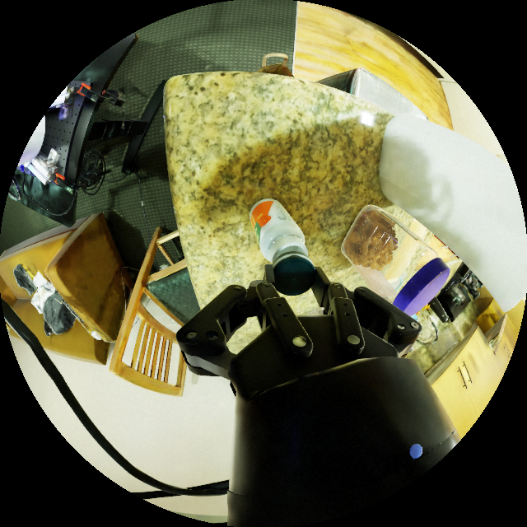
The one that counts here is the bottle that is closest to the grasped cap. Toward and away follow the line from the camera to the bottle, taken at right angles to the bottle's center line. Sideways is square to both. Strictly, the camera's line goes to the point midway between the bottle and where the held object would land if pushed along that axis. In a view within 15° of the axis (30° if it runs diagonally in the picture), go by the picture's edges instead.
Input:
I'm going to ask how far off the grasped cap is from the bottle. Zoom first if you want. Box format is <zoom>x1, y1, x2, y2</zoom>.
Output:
<zoom>230, 220, 330, 320</zoom>
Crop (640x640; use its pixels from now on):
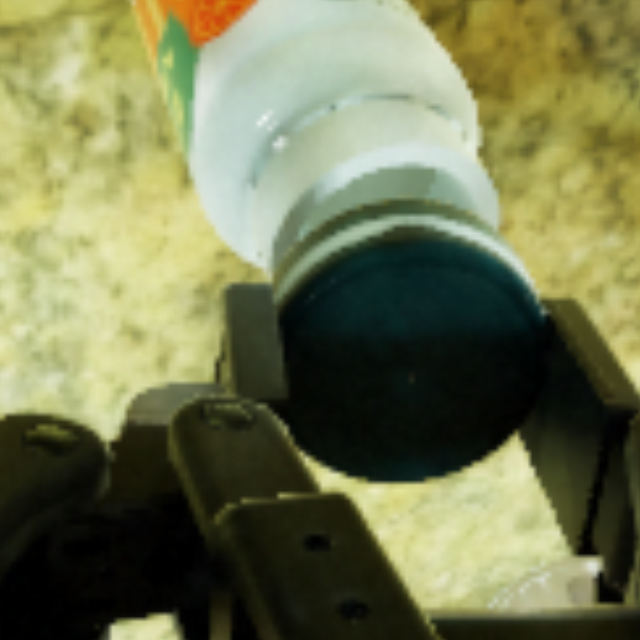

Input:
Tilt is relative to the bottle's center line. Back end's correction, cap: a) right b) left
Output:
a

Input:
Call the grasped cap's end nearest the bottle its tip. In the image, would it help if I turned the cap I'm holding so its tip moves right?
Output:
No

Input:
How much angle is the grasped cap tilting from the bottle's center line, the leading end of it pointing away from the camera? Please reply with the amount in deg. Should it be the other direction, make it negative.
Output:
15

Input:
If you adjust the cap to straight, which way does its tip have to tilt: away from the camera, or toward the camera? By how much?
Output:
Toward the camera, 15 degrees

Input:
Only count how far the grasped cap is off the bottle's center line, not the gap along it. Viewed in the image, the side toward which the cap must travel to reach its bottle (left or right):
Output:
Right

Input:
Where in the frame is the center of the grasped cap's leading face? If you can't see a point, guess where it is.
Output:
(397, 321)

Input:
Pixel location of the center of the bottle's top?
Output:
(388, 246)

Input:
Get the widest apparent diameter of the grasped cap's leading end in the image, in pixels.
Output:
274 px

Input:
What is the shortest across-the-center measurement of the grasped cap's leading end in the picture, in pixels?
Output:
230 px

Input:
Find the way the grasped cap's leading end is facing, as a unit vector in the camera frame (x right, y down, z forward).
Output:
[0.01, -0.50, 0.87]

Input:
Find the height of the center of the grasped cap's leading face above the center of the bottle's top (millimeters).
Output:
15.8 mm

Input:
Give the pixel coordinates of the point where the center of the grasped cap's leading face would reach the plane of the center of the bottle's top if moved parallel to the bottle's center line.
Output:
(365, 253)
